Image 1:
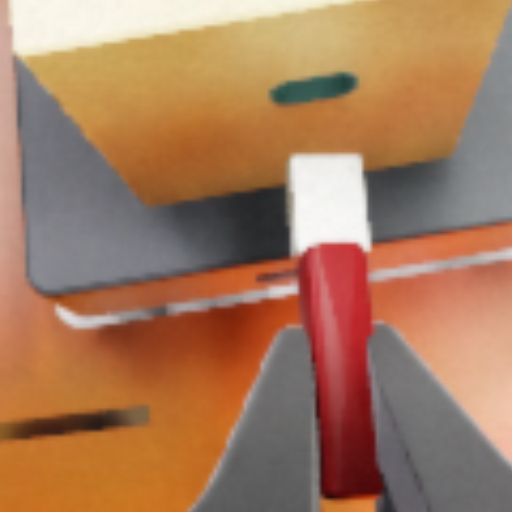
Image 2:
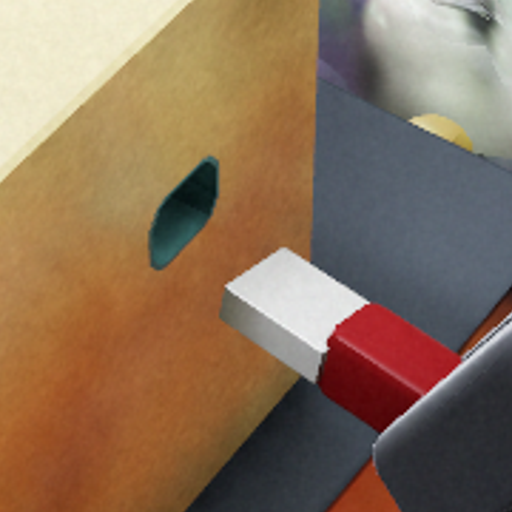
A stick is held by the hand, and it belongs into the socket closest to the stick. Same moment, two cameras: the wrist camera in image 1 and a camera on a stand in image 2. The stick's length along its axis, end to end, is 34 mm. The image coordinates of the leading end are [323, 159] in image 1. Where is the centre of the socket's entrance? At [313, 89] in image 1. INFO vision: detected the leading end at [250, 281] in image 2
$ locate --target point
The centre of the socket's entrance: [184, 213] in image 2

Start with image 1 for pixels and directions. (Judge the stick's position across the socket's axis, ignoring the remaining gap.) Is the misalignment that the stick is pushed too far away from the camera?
Yes
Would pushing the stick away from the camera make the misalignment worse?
Yes
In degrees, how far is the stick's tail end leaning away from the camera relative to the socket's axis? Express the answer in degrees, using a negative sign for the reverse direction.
0
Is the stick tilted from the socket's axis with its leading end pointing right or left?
right
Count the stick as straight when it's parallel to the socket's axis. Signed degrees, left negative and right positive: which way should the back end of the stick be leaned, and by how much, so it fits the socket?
+6°
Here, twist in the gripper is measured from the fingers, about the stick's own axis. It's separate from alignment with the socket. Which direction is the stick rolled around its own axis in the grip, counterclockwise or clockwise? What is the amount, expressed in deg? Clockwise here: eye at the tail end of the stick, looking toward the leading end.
11 deg clockwise
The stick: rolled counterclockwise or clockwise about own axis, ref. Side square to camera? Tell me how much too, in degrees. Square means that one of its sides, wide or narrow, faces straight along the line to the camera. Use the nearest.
Unclear from this view: probably between 25 deg clockwise and 3 deg counterclockwise. A closer look or another angle would help.
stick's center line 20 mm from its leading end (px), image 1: [338, 348]
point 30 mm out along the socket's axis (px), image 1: [366, 375]
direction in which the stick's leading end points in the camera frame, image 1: [-0.05, -0.92, 0.39]
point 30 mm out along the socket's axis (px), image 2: [495, 380]
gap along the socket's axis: 7 mm
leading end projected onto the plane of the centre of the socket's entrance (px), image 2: [183, 245]
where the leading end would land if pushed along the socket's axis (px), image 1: [312, 100]
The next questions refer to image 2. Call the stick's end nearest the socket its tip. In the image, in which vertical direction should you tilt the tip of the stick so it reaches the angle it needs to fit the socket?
Down
